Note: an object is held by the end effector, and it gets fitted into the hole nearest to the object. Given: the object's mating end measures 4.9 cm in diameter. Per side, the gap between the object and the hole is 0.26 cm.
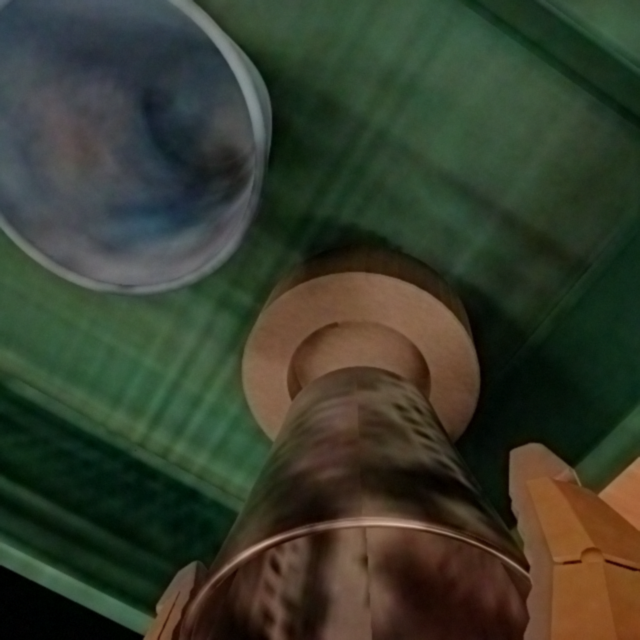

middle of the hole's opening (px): (357,384)
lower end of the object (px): (360,428)
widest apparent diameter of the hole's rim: 144 px
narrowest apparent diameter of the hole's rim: 123 px
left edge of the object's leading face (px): (286,422)
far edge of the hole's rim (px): (350,443)
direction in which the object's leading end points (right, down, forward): [0.03, -0.41, 0.91]
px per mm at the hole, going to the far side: 2.3
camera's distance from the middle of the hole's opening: 23.0 cm
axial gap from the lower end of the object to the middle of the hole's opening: 46.4 mm
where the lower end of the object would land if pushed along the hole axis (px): (368,355)
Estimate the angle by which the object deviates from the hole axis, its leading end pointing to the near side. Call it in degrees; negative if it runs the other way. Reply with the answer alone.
-1
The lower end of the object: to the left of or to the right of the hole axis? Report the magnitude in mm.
right, 2.4 mm
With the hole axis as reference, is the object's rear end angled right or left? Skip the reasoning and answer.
right
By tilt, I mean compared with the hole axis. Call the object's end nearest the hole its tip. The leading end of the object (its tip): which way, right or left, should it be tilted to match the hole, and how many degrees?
Right, 5°
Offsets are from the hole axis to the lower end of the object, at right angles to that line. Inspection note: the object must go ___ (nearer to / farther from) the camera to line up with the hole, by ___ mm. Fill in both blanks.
Farther from, 13.2 mm
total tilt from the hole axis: 5°
